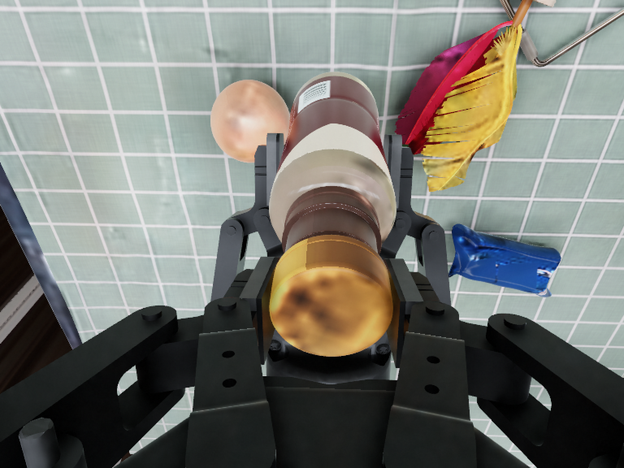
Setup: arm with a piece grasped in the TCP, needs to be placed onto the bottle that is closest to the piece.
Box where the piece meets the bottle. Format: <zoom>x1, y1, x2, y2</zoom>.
<zoom>280, 180, 450, 350</zoom>
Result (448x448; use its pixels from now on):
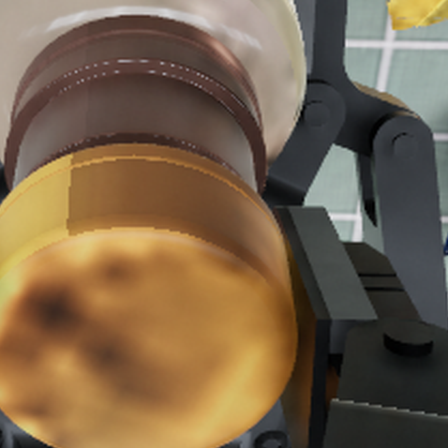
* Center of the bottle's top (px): (133, 238)
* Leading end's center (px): (133, 270)
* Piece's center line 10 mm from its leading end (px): (133, 321)
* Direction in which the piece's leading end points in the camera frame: [0.04, -0.53, 0.85]
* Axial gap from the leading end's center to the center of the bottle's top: 6.1 mm
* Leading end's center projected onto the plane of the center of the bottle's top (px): (133, 240)
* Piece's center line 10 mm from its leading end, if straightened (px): (133, 323)
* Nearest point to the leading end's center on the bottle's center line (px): (132, 268)
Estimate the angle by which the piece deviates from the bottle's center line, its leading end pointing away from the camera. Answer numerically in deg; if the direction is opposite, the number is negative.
2.4
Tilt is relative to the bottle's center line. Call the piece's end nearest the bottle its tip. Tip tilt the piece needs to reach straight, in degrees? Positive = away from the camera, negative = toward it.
-2.4°
